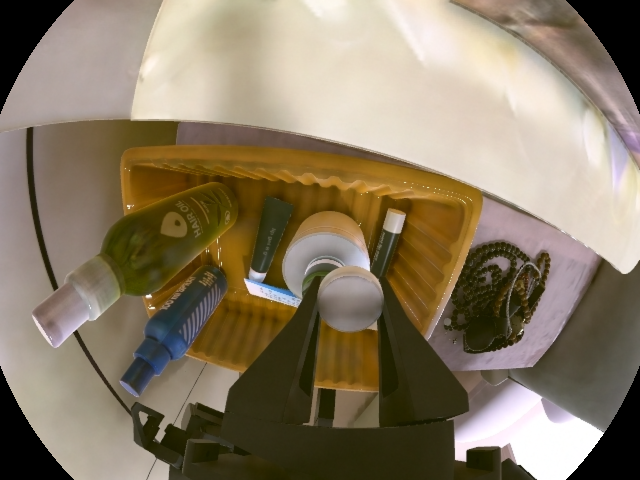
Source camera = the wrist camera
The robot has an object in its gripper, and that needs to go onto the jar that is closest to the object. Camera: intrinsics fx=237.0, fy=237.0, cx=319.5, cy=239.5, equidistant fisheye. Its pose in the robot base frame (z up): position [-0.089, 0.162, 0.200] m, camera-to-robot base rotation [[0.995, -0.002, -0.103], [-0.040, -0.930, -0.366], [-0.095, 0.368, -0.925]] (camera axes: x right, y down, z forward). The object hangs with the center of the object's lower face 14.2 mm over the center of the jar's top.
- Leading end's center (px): (350, 296)
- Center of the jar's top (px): (323, 300)
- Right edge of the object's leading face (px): (382, 297)
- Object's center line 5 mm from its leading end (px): (350, 300)
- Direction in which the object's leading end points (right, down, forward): [0.10, -0.19, 0.98]
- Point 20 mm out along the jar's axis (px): (320, 323)
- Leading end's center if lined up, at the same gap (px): (321, 316)
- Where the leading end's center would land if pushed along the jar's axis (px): (349, 281)
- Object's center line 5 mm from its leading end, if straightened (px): (350, 302)
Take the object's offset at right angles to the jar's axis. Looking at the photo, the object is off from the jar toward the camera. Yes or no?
Yes
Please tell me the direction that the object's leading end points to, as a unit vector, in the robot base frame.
[0.00, -0.19, -0.98]
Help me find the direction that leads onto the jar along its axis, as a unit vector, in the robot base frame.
[0.00, 0.00, -1.00]
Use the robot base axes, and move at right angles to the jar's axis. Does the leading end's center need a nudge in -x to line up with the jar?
Yes
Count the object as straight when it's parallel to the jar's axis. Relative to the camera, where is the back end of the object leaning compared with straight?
Toward the camera
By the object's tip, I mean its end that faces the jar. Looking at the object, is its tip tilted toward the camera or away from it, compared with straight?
away
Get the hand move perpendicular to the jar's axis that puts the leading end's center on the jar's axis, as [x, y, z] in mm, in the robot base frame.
[-14.6, -13.3, 0.0]
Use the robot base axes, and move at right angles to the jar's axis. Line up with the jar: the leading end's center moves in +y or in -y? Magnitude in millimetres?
13.3 mm -y
